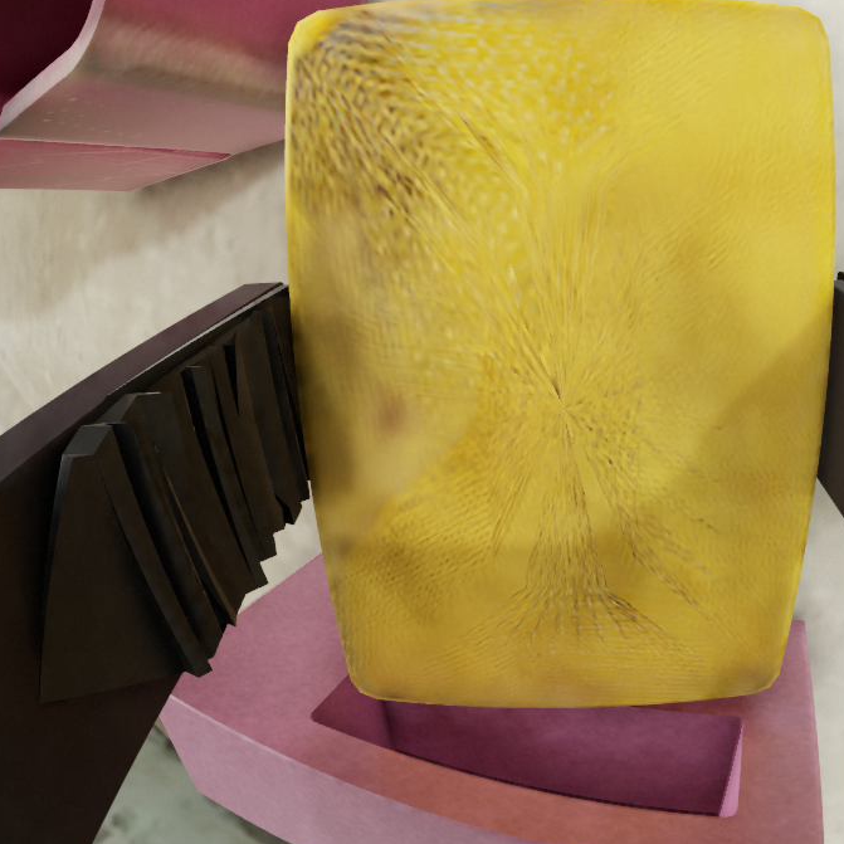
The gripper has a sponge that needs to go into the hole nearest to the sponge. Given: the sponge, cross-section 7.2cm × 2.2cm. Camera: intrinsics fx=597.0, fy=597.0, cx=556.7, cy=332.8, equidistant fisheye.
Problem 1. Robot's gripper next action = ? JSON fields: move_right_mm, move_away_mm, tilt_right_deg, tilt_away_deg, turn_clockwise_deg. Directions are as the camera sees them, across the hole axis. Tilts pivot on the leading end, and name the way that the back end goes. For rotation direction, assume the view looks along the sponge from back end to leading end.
{"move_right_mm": -8.0, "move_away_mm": -11.1, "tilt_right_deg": 0, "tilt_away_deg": 1, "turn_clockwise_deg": 16}
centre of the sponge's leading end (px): [565, 669]
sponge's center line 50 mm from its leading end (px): [562, 405]
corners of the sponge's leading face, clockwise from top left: [387, 626], [739, 621], [772, 694], [358, 700]
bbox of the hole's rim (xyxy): [306, 650, 743, 817]
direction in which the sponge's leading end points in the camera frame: [0.01, 0.98, 0.17]
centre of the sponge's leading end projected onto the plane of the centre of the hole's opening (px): [565, 690]
